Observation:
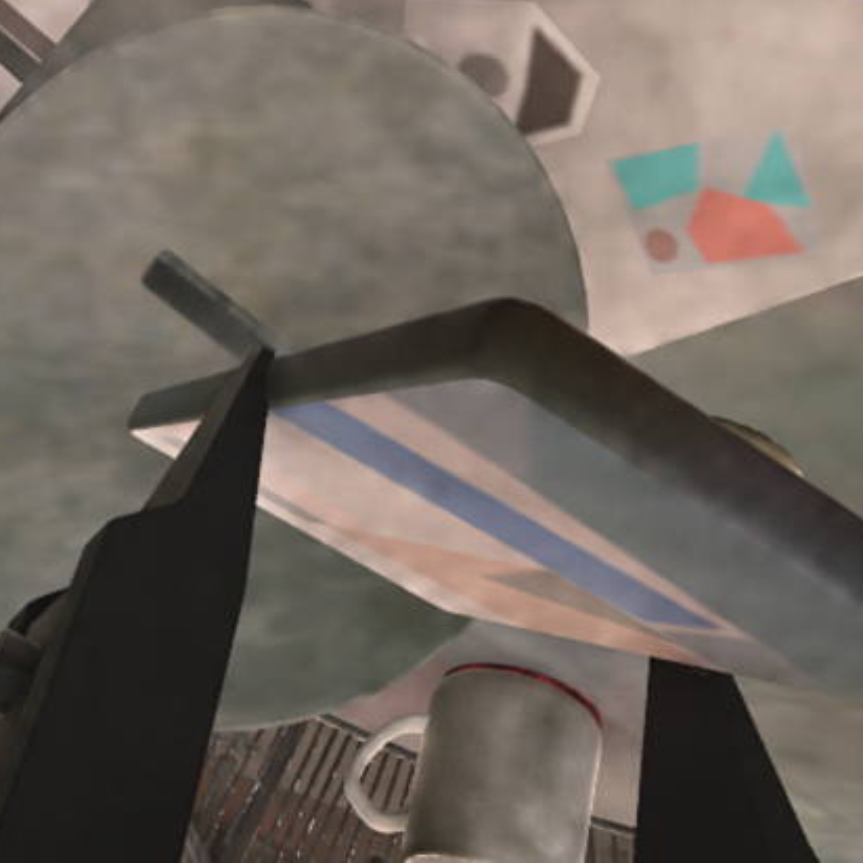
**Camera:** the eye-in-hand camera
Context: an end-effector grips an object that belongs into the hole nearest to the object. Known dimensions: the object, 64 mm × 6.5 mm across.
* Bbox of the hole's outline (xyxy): [137, 246, 419, 481]
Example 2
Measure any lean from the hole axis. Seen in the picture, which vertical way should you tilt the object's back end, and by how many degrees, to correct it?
Down, 14°
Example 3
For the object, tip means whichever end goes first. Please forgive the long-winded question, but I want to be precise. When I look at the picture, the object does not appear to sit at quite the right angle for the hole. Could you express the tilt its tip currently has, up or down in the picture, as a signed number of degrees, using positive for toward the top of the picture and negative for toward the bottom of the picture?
-14°
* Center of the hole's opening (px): [285, 368]
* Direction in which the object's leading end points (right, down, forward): [-0.42, 0.23, 0.88]
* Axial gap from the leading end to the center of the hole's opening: 27.9 mm
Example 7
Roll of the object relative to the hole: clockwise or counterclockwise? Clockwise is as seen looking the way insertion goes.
Counterclockwise
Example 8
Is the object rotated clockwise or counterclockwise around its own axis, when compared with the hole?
Counterclockwise
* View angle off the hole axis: 21°
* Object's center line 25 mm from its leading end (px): [364, 510]
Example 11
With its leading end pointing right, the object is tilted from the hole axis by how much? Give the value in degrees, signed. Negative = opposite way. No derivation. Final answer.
-3
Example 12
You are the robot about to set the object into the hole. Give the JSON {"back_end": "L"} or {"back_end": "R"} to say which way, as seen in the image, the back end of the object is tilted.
{"back_end": "R"}
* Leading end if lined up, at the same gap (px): [340, 398]
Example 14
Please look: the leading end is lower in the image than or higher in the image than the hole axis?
Lower
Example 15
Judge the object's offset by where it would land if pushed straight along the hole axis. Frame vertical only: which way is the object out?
Toward the bottom
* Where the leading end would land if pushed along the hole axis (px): [249, 462]
